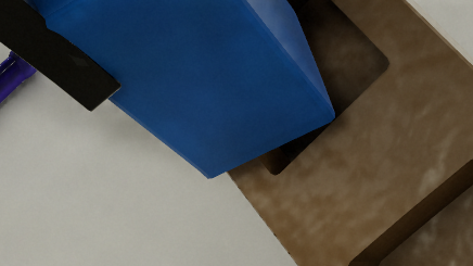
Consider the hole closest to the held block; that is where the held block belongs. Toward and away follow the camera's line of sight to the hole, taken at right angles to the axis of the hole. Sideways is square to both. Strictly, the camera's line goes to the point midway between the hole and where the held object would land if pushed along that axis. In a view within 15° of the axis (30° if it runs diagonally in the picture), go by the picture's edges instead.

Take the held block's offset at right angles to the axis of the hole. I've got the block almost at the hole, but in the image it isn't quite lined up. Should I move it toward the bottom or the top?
top

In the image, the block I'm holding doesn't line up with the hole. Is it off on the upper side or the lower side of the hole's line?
lower

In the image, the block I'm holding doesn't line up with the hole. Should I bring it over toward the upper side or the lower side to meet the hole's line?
upper

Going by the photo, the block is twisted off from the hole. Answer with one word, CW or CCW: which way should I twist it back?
CCW

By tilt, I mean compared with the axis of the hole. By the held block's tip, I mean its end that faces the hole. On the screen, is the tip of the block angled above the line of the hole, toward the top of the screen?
No

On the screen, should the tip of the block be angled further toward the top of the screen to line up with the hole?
Yes

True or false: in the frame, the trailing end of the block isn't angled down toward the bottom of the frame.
True

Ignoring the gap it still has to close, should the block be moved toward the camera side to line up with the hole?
Yes

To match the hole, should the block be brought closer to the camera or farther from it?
Closer

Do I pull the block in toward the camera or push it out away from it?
Pull it in toward the camera, 0.9 mm.
